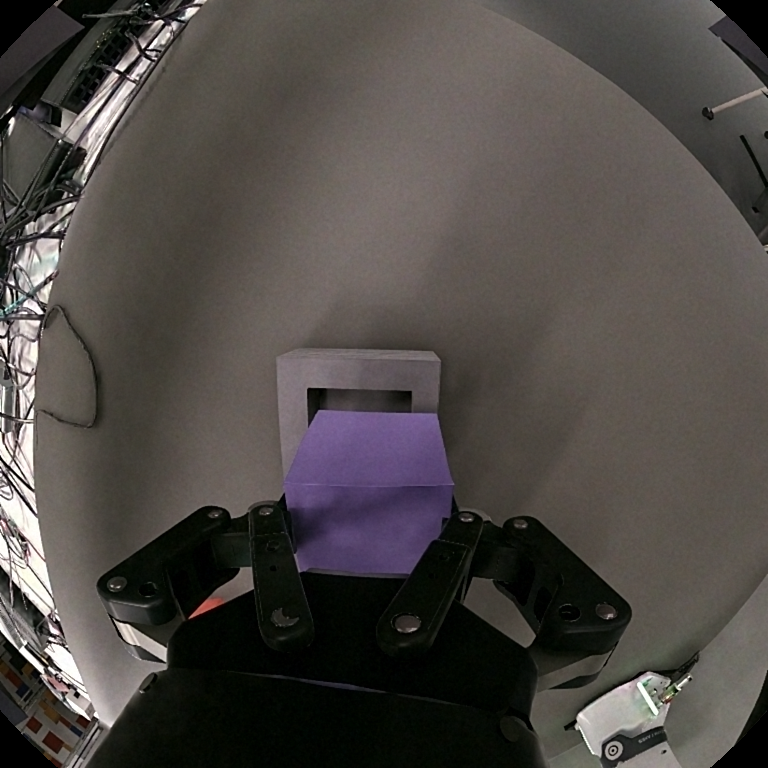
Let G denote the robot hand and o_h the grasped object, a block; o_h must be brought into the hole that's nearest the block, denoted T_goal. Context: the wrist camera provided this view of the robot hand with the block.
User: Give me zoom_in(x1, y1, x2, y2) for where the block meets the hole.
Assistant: zoom_in(240, 330, 520, 610)
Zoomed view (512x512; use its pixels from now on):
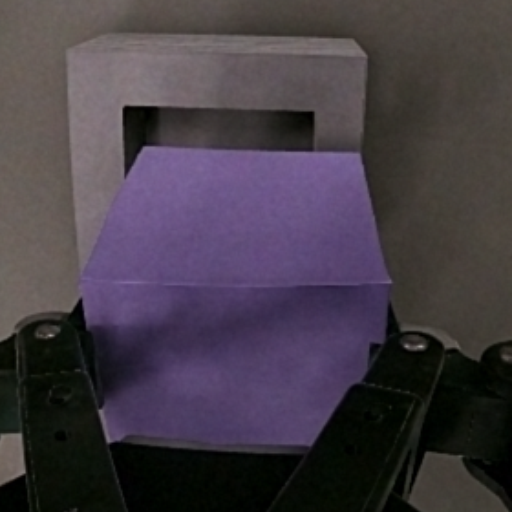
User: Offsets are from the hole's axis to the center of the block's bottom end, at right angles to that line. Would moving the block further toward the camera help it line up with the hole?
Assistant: Yes
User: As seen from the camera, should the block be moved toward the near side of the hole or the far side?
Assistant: near
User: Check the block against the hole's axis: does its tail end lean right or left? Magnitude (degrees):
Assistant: Right, 1°
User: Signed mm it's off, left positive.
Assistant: -12.7 mm
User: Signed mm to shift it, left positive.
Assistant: 12.7 mm
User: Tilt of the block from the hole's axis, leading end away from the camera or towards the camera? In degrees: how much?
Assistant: Towards, 7°
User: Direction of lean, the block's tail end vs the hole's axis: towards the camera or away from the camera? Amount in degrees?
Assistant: Away, 7°
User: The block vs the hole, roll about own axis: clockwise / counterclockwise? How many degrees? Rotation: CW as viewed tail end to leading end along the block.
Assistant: 0°
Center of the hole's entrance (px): [218, 198]
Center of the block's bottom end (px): [251, 240]
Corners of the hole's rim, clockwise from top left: [121, 105], [322, 111], [313, 286], [129, 276]
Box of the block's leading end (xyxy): [142, 144, 364, 321]
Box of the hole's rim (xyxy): [121, 105, 322, 286]
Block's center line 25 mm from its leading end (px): [245, 290]
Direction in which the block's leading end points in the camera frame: [0.05, -0.32, 0.95]
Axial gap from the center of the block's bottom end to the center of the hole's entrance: 22.8 mm
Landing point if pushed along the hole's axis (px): [256, 211]
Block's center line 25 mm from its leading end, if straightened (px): [245, 280]
